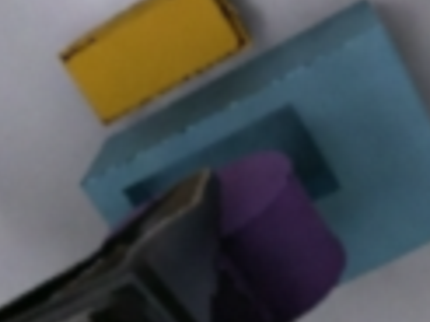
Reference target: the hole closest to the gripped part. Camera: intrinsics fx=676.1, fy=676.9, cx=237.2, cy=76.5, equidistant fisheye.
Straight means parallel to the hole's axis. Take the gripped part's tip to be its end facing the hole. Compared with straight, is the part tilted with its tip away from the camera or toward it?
It's tilted with its tip toward the camera.
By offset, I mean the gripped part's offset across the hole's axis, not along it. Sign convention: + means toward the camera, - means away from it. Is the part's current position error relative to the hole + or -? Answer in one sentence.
The error is +.
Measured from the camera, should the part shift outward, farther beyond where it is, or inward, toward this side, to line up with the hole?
Outward
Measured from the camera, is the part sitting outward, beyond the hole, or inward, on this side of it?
Inward
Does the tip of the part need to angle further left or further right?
Further left
